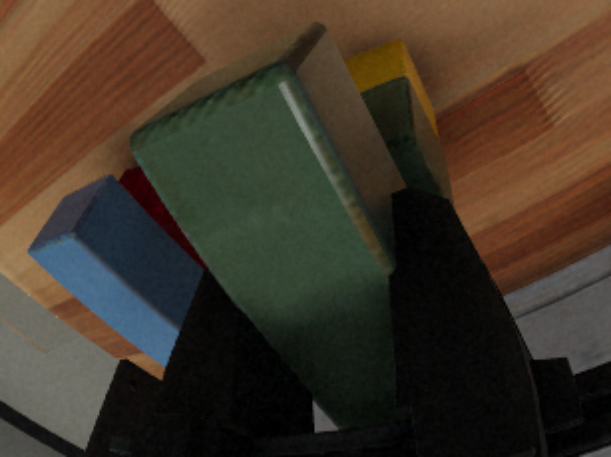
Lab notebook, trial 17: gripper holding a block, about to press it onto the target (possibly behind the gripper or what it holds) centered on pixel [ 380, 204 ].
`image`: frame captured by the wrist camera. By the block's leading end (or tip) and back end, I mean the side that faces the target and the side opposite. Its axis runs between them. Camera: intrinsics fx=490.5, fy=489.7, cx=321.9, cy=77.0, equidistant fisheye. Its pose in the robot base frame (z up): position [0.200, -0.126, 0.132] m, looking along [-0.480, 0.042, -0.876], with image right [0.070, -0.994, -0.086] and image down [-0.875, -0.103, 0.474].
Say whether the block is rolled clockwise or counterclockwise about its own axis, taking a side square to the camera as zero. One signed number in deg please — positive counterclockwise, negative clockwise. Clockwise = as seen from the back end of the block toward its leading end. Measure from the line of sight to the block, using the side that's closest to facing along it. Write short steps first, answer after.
Across its leading end, its midline runs from (294, 248) to (419, 208)
Square to the camera, that would run from (286, 216) to (422, 242)
So it's rolled about 35° counterclockwise
Answer: +35

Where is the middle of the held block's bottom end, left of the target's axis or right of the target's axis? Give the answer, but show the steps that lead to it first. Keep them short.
Leading end at (354, 230), target at (380, 204)
Gap along the axis ≈ 8.6 mm
Pushed straight on, it lands at (355, 203)
Its miss has a component of 24.3 px left
Scale that way ≈ 4.37 px/mm
Offset = 24.3 / 4.37 = 5.6 mm
Answer: left

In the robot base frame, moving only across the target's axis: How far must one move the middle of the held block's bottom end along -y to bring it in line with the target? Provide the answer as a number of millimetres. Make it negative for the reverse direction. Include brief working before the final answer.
Move right ≈ 5.5 mm, along [0.11, -0.99, 0.00]
Move farther from the camera ≈ 0.4 mm, along [-0.99, -0.11, 0.00]
y: 5.5 × -0.99 + 0.4 × -0.11 = -5.5 mm
Answer: +5.5

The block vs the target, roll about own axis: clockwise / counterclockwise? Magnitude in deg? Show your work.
Across its leading end, its midline runs from (294, 248) to (419, 208)
Matched to the target, that would run from (296, 251) to (417, 205)
So it's rolled about 3° clockwise
Answer: 3° clockwise

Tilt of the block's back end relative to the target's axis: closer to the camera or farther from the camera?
closer

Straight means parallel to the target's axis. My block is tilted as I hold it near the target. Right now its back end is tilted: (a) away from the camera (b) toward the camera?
b

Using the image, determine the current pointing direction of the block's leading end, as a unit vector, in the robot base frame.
[-0.18, -0.10, -0.98]

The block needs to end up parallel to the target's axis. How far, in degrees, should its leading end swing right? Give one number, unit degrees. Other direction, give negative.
-5

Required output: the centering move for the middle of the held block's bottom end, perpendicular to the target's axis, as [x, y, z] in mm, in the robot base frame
[0.2, -5.6, 0.0]

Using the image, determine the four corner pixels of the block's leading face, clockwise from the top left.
(194, 80), (323, 17), (482, 337), (373, 365)

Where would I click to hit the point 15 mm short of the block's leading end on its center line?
(345, 274)

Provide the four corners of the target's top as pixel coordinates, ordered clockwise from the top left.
(290, 184), (410, 133), (463, 221), (354, 261)

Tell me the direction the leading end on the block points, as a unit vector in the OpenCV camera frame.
[0.17, -0.30, 0.94]

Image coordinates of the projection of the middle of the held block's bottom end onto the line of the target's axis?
(380, 231)

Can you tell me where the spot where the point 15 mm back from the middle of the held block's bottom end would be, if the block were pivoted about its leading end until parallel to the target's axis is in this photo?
(351, 284)
